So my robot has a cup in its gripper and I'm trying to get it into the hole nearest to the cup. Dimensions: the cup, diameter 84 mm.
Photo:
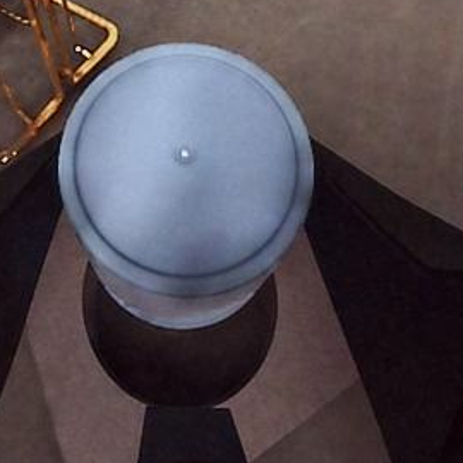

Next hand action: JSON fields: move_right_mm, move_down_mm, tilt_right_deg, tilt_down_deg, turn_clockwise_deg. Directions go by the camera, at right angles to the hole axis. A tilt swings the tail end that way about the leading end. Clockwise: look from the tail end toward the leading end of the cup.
{"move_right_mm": -0.9, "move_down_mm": 25.2, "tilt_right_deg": 1, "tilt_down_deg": -10, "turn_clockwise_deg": 0}
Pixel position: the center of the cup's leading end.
[180, 216]
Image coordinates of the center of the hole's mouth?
[179, 287]
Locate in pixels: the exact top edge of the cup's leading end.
[177, 125]
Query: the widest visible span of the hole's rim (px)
220
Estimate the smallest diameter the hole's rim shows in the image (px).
194
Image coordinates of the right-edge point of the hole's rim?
[276, 287]
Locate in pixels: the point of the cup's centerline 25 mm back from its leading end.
[180, 208]
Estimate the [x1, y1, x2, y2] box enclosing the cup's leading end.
[85, 126, 276, 327]
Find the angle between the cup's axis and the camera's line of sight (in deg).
7
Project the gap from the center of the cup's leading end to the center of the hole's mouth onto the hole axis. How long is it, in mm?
Hard to tell from nearly end-on: about 1 to 24 mm. A side view would help.
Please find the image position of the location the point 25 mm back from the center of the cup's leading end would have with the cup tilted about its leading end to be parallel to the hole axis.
[181, 197]
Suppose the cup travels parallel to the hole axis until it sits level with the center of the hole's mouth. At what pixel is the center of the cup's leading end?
[179, 228]
